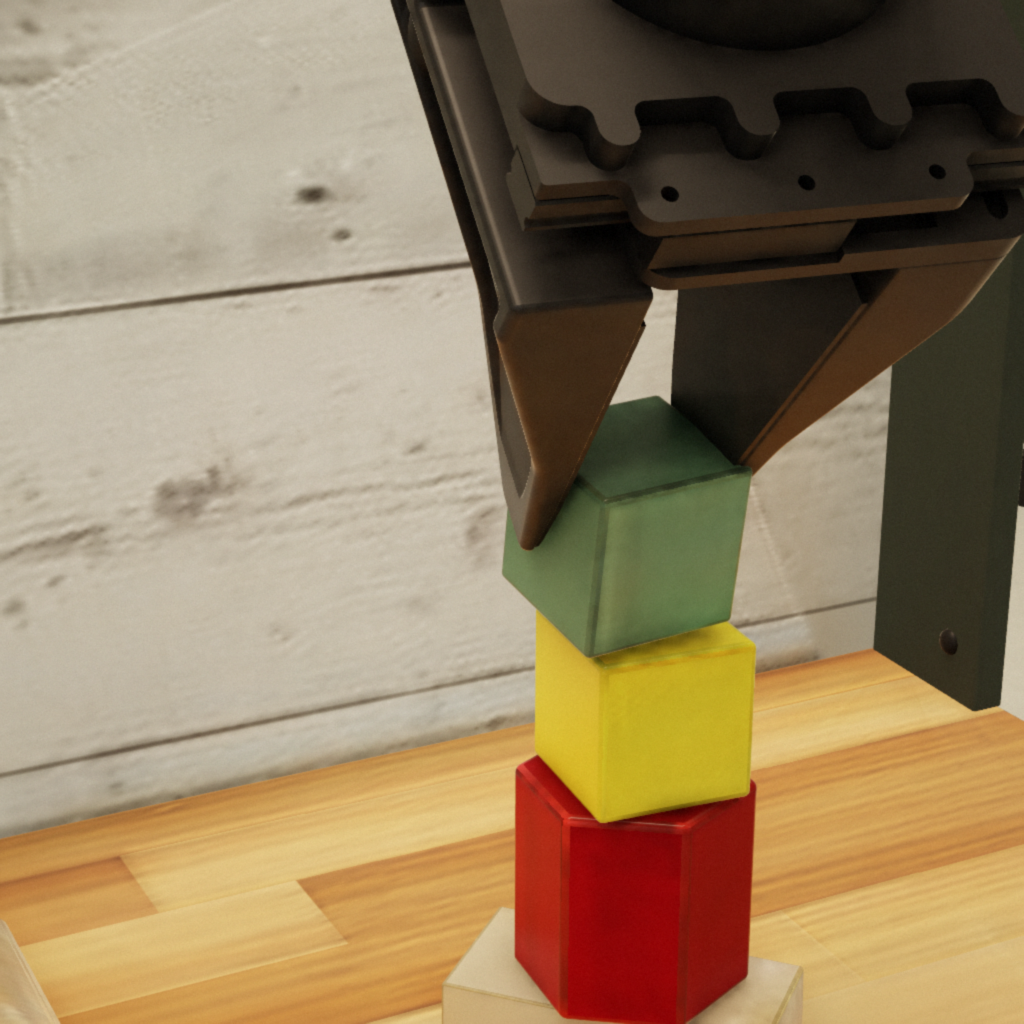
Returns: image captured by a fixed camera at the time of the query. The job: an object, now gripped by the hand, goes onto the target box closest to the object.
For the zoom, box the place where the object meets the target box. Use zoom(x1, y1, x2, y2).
zoom(390, 320, 820, 750)
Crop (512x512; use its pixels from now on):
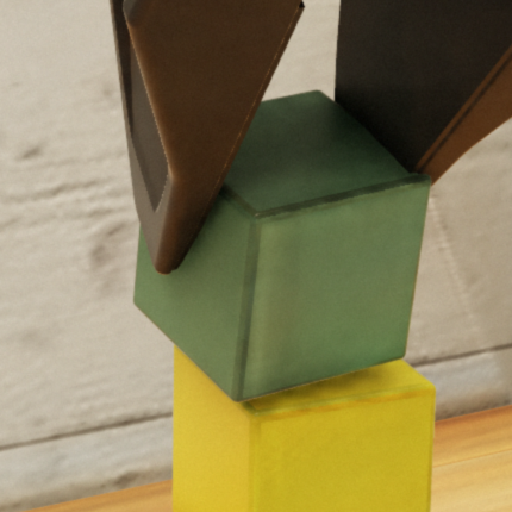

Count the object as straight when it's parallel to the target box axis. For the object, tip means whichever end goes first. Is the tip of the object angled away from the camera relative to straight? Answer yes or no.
yes

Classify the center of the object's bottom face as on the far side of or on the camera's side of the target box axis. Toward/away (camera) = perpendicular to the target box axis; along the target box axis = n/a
camera's side

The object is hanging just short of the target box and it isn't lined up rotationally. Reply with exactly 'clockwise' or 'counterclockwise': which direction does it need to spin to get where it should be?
clockwise

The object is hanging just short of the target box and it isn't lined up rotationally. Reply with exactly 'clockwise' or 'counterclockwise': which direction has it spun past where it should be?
counterclockwise

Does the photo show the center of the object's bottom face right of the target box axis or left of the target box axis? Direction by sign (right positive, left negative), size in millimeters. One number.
-5.3

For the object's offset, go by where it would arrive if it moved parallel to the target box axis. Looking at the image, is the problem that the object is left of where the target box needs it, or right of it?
It's left of it.

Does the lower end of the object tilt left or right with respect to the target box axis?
left
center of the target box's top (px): [304, 360]
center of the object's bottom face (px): [267, 332]
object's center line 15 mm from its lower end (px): [278, 242]
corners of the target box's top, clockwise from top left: [173, 336], [350, 310], [439, 384], [252, 414]
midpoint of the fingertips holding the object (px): [245, 224]
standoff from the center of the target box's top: 4.5 mm
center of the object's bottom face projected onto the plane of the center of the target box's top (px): [267, 361]
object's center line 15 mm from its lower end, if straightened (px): [269, 234]
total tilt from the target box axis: 10°
